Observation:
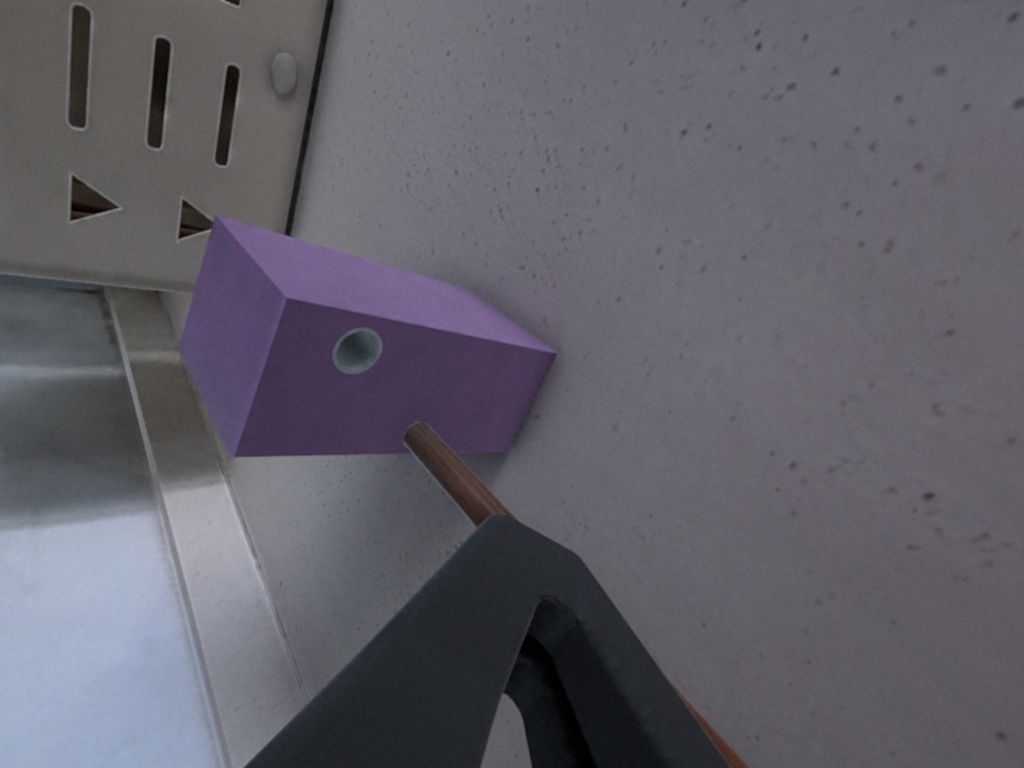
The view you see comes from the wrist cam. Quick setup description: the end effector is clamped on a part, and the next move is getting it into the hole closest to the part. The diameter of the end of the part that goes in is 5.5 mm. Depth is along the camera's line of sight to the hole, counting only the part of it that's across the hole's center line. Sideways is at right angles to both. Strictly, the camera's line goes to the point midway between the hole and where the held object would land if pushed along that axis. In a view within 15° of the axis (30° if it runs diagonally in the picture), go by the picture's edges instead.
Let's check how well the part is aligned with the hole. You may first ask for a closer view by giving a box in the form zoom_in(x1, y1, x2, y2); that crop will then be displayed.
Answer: zoom_in(250, 240, 490, 480)
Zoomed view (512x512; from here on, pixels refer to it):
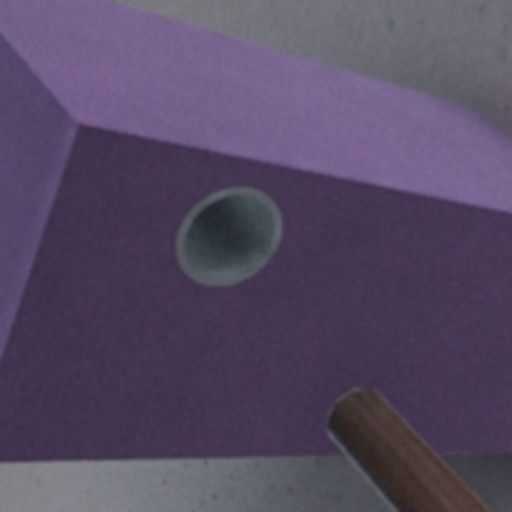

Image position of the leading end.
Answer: (347, 406)

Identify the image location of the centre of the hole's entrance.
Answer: (230, 237)

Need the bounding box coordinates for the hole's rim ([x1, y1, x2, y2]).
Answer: [184, 194, 274, 279]

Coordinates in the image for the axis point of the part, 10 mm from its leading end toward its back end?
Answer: (430, 498)

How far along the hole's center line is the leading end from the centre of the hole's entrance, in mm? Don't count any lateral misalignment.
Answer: 27.1 mm

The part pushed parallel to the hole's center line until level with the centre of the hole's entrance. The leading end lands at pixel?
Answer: (198, 237)

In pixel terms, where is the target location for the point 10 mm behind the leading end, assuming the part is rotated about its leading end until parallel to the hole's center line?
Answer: (418, 486)

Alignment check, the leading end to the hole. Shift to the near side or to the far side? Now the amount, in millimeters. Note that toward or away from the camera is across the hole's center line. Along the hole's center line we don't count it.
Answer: far side, 2.3 mm

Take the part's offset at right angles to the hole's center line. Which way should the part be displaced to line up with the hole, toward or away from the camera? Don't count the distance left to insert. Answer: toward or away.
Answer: away

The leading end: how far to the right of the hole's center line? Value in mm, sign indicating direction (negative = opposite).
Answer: -2.1

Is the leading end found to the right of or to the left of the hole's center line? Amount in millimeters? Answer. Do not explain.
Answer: left, 2.1 mm

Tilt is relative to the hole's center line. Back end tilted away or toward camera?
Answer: away

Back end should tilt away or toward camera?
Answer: toward
